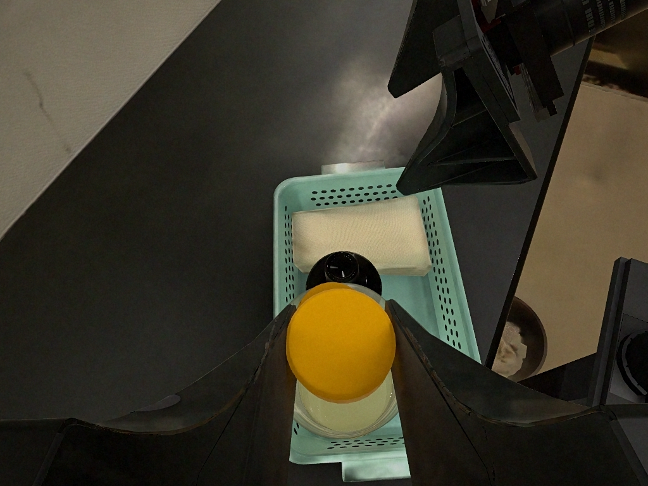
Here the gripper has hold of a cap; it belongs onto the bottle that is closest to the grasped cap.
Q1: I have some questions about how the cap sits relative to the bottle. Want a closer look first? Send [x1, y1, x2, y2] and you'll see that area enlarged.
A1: [230, 176, 540, 486]
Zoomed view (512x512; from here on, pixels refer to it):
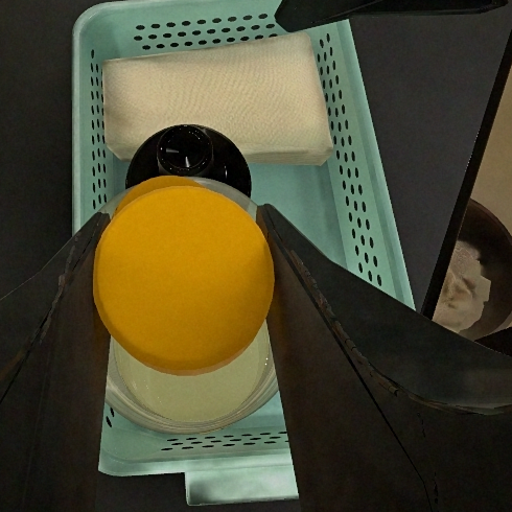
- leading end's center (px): [184, 287]
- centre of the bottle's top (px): [168, 228]
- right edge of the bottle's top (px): [227, 227]
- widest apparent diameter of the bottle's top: 116 px
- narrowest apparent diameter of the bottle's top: 112 px
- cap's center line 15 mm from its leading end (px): [181, 270]
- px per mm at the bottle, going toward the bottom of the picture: 4.2
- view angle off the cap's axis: 11°
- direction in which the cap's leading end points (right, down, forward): [0.07, 0.44, 0.90]
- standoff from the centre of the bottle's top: 17.8 mm
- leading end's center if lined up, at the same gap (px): [163, 204]
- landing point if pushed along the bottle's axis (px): [187, 303]
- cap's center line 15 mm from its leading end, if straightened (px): [181, 270]

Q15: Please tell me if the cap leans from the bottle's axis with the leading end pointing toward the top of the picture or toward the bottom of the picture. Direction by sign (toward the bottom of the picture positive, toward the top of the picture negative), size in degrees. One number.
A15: -1

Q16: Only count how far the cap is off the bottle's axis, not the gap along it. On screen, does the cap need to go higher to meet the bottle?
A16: Yes
